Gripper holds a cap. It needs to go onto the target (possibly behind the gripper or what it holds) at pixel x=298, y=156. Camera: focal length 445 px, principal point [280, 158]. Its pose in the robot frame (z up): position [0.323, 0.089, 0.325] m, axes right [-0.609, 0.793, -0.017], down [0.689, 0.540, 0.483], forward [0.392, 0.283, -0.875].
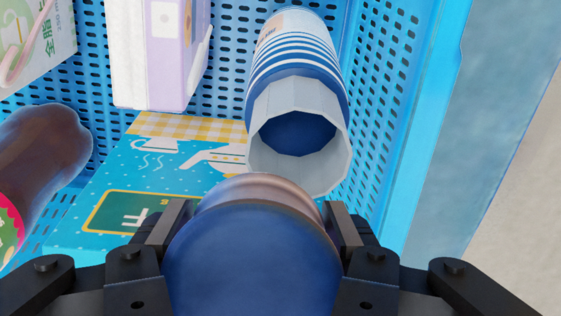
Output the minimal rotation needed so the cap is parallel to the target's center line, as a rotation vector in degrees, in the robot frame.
[-9, 14, 0]
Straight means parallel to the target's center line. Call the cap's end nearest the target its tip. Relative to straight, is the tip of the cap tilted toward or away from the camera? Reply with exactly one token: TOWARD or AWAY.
AWAY
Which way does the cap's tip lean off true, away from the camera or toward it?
Away
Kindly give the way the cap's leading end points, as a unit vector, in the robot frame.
[0.25, 0.16, -0.96]
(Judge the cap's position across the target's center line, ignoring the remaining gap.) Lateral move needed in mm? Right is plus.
14 mm
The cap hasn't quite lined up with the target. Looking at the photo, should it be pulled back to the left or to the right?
It should be pulled back to the right.
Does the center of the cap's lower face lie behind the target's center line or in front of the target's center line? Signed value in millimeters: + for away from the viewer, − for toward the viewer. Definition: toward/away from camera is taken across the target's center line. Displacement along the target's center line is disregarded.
+19
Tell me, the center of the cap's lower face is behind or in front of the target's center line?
behind
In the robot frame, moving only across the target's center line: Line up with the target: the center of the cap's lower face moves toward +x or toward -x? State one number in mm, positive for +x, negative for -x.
-23
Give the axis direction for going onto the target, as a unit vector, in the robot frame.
[0.00, 0.00, -1.00]
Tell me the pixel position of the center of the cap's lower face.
[257, 237]
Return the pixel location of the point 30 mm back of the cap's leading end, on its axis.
[253, 278]
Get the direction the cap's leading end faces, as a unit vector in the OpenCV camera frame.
[-0.01, -0.21, 0.98]
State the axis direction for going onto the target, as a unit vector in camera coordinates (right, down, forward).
[0.02, -0.48, 0.88]
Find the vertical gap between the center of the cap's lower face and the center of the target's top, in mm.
25 mm
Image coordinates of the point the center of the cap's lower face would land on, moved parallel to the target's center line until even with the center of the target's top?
[261, 197]
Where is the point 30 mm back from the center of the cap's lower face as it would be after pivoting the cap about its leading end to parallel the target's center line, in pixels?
[251, 304]
